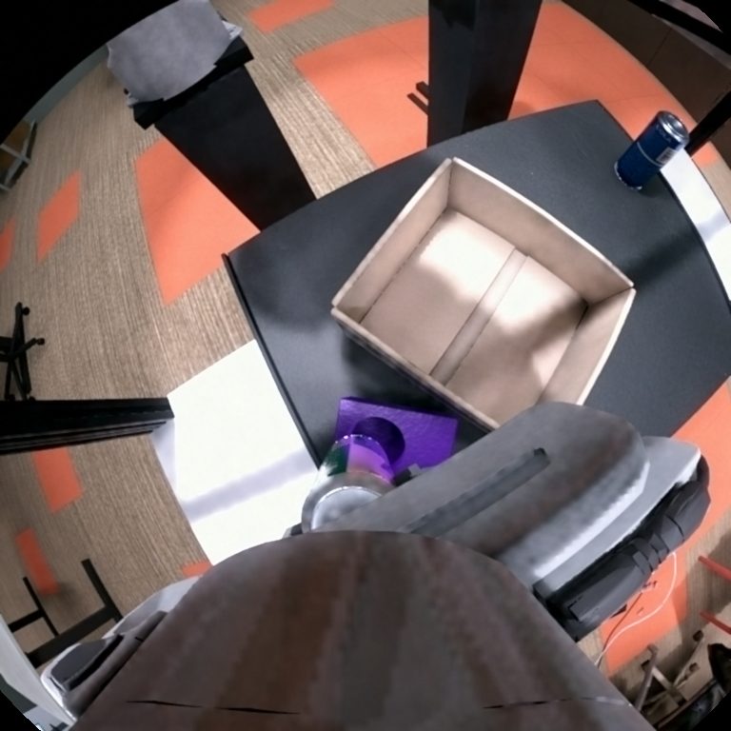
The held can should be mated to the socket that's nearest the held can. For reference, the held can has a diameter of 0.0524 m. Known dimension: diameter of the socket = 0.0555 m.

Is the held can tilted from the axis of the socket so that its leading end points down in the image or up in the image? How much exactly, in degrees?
0°
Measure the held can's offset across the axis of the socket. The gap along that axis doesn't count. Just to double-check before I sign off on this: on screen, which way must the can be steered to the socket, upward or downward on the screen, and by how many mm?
Upward, 11 mm
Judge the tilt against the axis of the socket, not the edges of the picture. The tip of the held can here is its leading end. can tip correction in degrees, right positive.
8
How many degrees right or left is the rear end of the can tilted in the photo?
8° right.
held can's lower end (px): [356, 464]
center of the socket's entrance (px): [374, 446]
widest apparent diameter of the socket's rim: 61 px
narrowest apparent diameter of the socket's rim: 59 px
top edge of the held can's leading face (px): [356, 434]
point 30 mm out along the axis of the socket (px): [371, 453]
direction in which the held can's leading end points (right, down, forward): [-0.02, 0.07, 1.00]
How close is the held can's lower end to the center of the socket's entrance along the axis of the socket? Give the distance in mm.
Unclear from nearly end-on: probably 12 to 44 mm. A look from the side would help.
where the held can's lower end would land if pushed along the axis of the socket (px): [360, 457]
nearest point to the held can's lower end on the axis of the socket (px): [371, 452]
